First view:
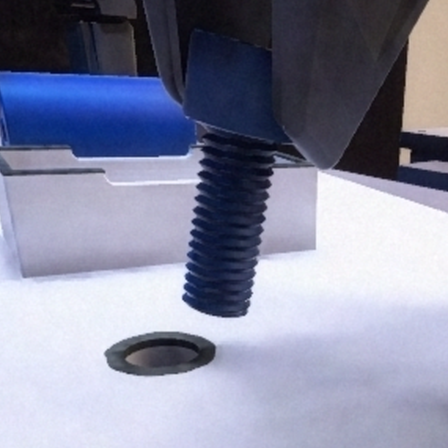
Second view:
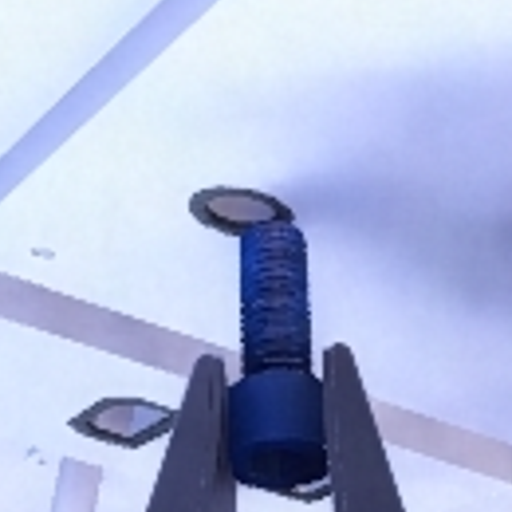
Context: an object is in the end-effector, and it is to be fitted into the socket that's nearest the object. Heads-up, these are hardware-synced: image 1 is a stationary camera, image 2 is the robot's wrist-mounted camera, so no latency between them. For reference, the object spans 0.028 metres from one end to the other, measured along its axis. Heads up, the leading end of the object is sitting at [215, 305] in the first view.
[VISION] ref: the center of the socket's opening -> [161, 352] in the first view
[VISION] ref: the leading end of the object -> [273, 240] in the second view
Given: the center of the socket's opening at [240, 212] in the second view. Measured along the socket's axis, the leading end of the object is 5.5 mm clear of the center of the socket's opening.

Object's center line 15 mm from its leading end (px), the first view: [235, 177]
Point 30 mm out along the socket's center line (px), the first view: [133, 73]
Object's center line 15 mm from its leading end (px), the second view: [276, 354]
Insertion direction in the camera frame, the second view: [0.11, -0.80, 0.59]
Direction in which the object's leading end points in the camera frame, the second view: [-0.05, -0.73, 0.68]
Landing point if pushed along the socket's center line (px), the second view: [278, 198]
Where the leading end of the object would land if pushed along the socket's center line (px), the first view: [218, 348]

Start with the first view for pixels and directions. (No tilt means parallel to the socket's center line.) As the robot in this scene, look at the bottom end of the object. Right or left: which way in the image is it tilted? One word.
left

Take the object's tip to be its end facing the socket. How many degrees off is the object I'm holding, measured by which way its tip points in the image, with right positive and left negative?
-11°

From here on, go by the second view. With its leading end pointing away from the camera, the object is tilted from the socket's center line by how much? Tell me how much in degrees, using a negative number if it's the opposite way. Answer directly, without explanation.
7

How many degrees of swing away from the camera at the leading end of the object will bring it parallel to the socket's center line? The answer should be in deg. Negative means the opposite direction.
-7

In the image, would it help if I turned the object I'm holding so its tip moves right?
Yes

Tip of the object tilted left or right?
Left
